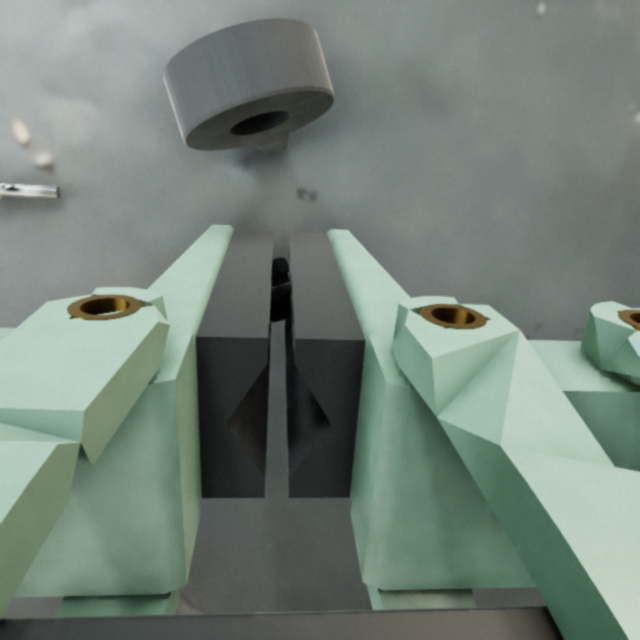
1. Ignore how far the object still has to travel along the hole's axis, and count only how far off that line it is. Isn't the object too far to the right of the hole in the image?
No
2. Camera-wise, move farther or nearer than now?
Farther
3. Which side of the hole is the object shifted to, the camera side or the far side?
The camera side, 2.0 mm.
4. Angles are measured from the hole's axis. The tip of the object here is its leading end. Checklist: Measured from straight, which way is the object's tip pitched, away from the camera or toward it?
The tip is pitched 2° away from the camera.
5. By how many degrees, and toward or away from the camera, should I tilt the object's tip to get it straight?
2 degrees, toward the camera.
